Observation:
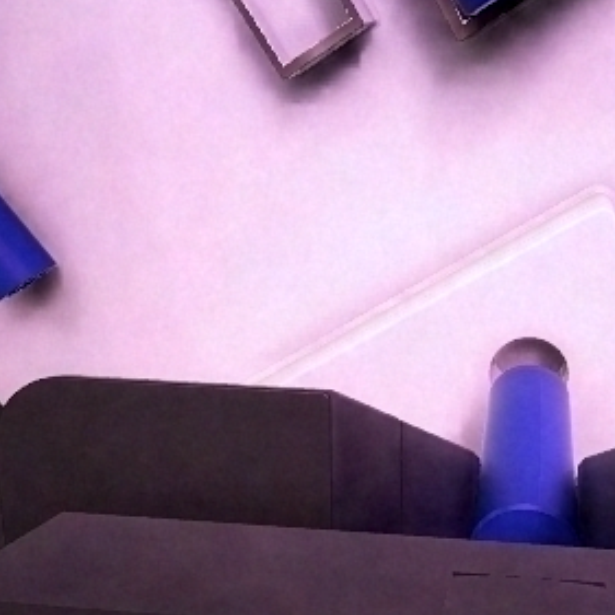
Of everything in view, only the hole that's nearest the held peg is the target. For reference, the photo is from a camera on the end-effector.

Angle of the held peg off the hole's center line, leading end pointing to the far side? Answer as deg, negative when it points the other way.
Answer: -1

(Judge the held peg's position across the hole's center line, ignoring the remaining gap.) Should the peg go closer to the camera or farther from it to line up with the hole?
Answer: Farther

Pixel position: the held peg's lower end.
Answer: [528, 401]

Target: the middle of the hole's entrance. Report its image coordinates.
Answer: [528, 374]

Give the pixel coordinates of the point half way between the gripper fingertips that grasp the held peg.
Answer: [535, 484]

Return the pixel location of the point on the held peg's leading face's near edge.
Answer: [530, 363]

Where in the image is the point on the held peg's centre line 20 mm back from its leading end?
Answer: [527, 452]

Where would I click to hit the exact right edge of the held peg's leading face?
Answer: [570, 402]

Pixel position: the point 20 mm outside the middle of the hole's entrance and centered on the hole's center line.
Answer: [527, 417]

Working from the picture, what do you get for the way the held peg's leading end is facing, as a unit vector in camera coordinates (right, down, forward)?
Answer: [0.07, -0.49, 0.87]

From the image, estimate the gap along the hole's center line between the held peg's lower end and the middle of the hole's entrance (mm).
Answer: 17

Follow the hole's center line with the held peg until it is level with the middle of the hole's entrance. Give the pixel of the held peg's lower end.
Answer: [529, 366]

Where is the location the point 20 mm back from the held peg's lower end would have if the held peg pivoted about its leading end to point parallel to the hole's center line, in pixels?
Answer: [527, 450]

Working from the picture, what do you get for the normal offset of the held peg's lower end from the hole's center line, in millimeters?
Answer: 2
